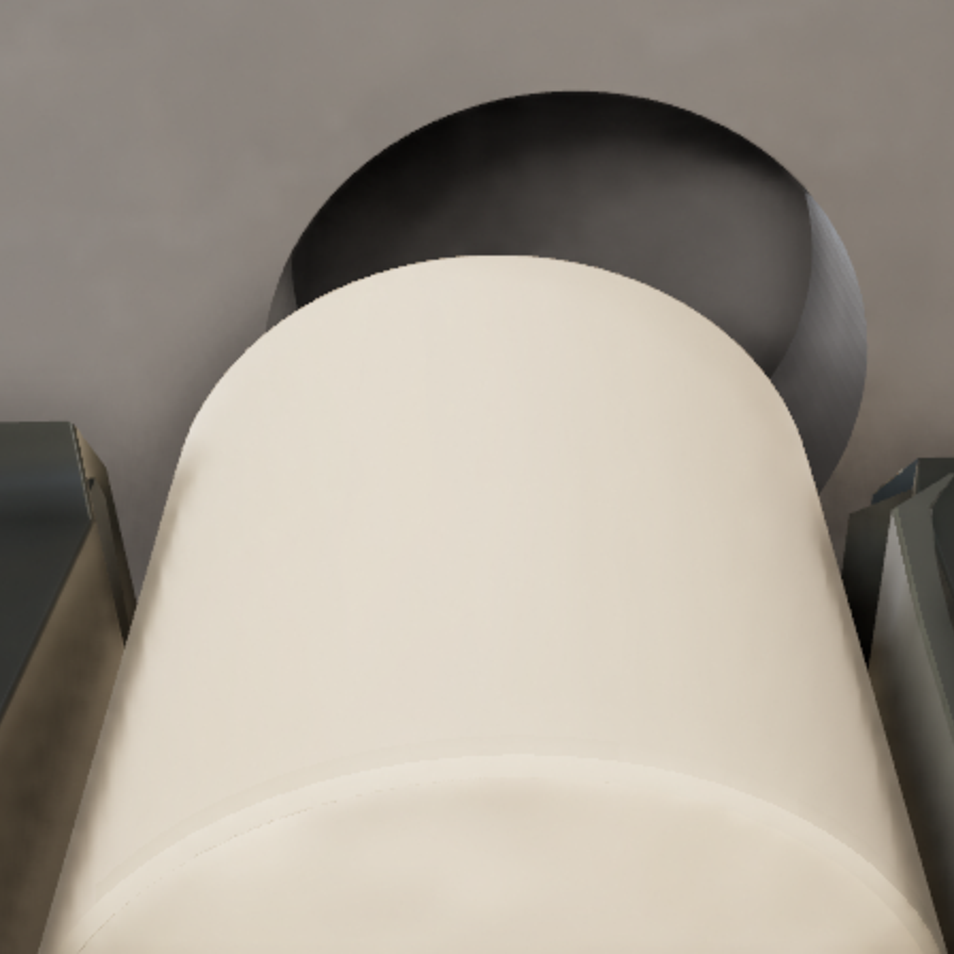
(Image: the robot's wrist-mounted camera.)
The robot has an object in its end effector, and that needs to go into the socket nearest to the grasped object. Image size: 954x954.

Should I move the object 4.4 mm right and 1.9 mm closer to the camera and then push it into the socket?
No. Tilt the object's back end 5° closer to the camera, pivoting on its leading end. Then make that move, and slide it straight in.
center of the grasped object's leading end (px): (496, 525)
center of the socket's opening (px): (569, 376)
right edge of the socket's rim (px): (867, 350)
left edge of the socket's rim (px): (265, 402)
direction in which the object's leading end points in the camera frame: [-0.06, -0.46, 0.88]
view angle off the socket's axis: 27°
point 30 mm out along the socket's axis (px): (618, 737)
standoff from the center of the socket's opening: 11.5 mm
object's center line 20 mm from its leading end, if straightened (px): (506, 817)
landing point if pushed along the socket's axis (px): (492, 413)
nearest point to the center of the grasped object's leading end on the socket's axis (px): (584, 484)
